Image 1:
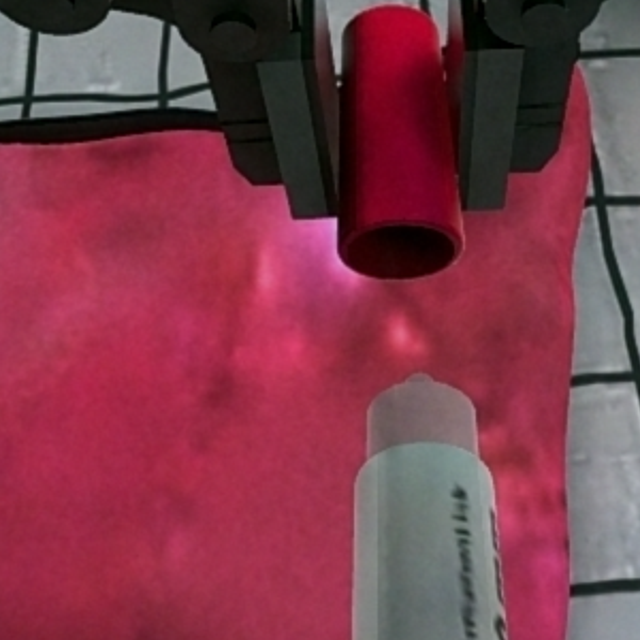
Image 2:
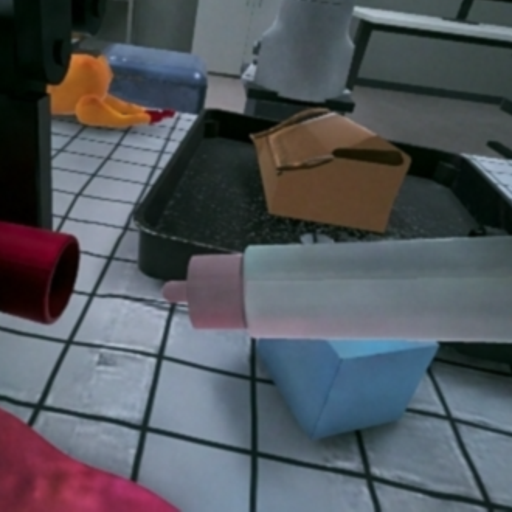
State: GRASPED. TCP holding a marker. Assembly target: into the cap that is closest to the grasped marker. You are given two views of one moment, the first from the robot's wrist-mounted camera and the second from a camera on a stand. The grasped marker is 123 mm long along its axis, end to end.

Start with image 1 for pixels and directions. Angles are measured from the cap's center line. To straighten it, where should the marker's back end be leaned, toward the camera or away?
It should be leaned away from the camera.
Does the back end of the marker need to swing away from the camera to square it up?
Yes
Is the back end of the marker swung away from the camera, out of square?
No
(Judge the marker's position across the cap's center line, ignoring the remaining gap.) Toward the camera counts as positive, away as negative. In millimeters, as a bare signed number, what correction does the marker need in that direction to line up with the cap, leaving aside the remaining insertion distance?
-0.9
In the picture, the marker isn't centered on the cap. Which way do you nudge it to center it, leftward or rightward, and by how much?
Leftward, 1.5 mm
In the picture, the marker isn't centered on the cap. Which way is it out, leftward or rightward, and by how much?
Rightward, 1.5 mm
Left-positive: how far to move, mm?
1.5 mm
